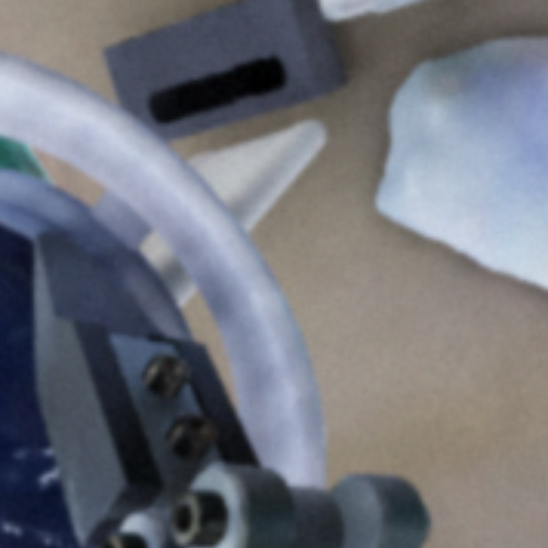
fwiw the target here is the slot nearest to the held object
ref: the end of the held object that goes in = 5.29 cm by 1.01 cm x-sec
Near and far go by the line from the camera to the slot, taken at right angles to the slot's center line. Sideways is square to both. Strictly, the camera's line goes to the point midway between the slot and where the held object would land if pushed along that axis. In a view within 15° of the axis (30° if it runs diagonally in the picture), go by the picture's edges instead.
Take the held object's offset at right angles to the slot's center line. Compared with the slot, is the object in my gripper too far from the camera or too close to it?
It's too close to the camera.
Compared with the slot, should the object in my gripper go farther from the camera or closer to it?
It should go farther from the camera.
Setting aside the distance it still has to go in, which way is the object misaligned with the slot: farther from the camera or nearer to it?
Nearer
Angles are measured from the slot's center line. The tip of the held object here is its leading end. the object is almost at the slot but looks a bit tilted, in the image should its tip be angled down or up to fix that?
its tip should be angled down.
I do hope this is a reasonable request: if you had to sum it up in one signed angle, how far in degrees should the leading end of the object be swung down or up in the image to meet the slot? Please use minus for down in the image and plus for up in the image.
-4°
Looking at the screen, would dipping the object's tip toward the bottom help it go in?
Yes
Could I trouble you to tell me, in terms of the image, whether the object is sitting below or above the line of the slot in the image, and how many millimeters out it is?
Below, 26 mm
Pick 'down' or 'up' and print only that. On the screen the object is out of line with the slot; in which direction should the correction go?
up
